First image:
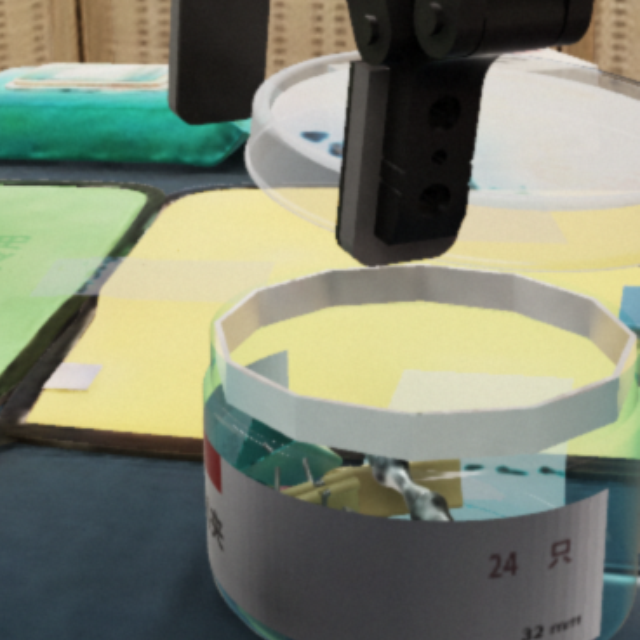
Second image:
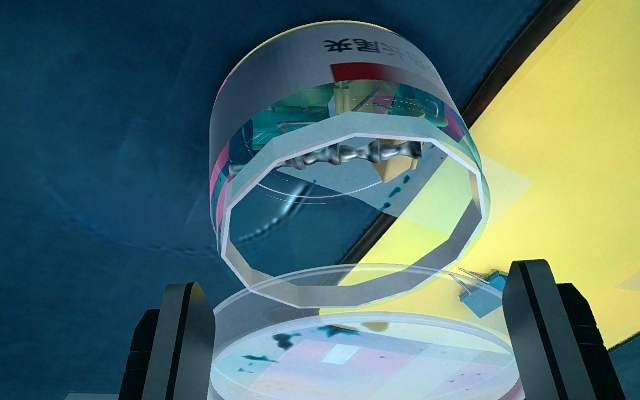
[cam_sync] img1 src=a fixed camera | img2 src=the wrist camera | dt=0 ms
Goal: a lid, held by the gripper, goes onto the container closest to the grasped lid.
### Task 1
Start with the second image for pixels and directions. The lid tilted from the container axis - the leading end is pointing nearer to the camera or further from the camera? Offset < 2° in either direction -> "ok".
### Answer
ok
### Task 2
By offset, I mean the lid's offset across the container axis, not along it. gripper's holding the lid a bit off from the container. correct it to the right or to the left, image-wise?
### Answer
to the right
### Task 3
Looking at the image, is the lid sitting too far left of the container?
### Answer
Yes
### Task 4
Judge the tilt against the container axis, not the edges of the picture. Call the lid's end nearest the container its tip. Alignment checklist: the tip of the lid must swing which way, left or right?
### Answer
left
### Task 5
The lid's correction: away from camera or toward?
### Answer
Toward the camera.
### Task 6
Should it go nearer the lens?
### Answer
Yes
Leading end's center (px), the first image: (476, 171)
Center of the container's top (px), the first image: (416, 328)
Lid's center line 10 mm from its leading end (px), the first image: (482, 129)
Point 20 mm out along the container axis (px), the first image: (416, 247)
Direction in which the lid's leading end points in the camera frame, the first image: [-0.02, 0.91, 0.41]
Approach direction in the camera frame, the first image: [0.06, 0.95, 0.29]
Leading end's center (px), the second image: (361, 351)
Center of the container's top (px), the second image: (356, 236)
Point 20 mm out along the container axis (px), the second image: (368, 283)
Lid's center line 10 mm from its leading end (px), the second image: (363, 382)
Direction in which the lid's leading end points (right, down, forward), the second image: [0.00, -0.76, 0.65]
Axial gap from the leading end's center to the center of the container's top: 37.8 mm
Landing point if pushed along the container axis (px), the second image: (341, 258)
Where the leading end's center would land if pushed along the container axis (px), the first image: (472, 328)
